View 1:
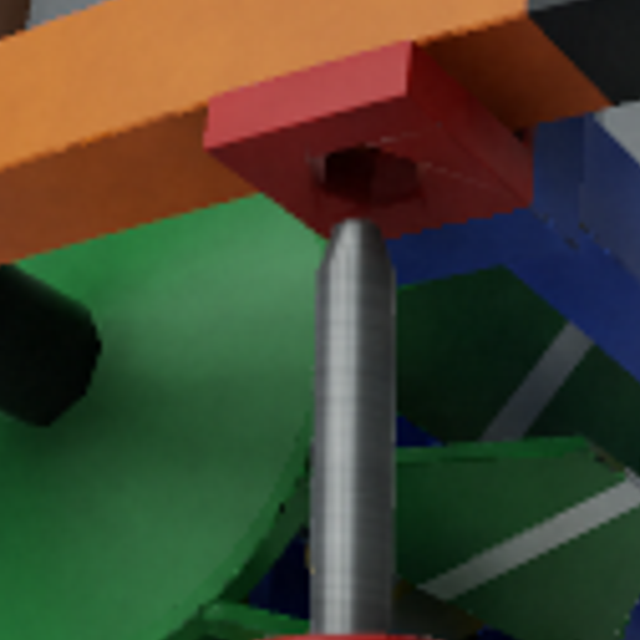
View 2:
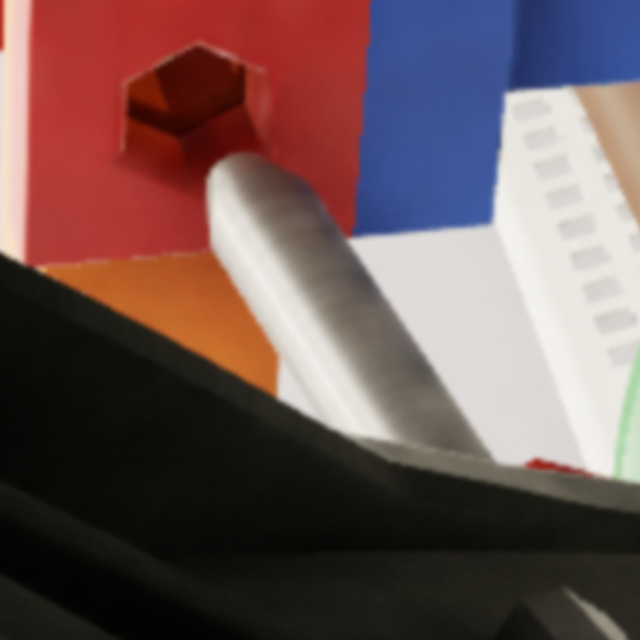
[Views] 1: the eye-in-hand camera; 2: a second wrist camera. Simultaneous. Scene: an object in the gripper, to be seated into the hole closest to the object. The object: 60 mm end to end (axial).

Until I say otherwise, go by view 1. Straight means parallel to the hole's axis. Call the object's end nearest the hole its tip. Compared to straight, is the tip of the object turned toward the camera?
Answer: Yes
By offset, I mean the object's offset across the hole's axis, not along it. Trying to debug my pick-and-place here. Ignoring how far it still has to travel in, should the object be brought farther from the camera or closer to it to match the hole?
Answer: Closer
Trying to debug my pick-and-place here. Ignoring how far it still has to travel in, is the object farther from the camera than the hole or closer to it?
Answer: Farther
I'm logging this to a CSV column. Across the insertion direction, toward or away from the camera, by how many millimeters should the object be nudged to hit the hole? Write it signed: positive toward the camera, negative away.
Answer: 2.2
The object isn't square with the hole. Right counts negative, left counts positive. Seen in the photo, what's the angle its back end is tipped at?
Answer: -4°
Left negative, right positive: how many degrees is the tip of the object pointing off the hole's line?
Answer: -4°
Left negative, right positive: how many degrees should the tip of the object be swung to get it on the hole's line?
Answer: 4°
